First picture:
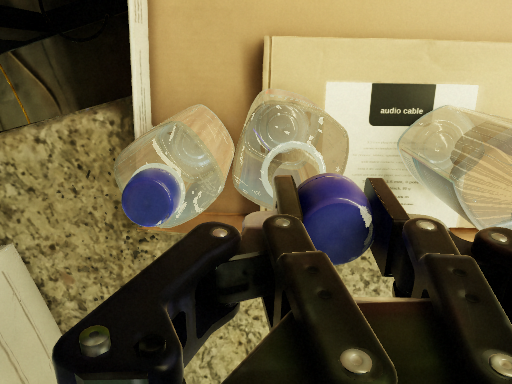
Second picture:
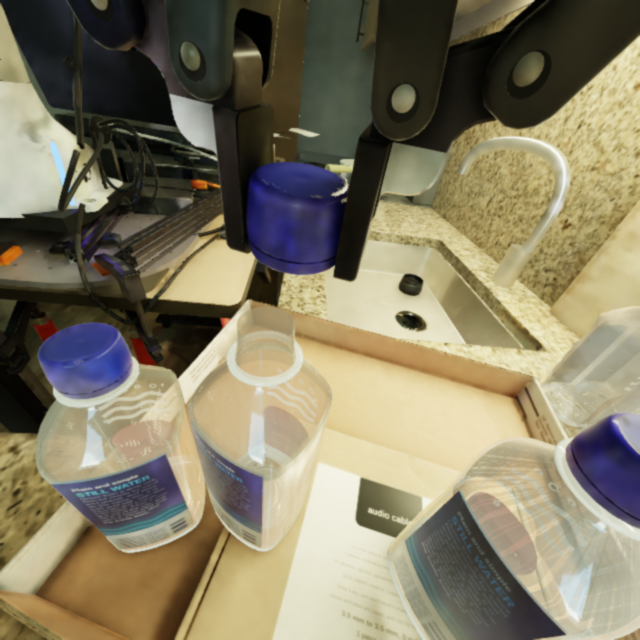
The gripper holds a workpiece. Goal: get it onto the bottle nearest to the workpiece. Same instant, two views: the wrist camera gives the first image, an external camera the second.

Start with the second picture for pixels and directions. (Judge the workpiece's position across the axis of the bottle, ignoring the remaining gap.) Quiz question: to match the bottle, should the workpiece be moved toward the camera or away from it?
Away from it
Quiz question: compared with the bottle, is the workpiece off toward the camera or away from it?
Toward it
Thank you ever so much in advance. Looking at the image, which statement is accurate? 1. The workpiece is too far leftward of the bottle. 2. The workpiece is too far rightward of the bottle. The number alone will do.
2
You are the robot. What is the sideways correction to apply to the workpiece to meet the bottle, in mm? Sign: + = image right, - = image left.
-9.0 mm
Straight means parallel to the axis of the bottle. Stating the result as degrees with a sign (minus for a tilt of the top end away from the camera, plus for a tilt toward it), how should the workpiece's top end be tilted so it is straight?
-9°
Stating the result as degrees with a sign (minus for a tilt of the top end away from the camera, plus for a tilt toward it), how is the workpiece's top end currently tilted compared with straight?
+9°
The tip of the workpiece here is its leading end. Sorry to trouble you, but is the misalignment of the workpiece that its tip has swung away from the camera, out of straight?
Yes
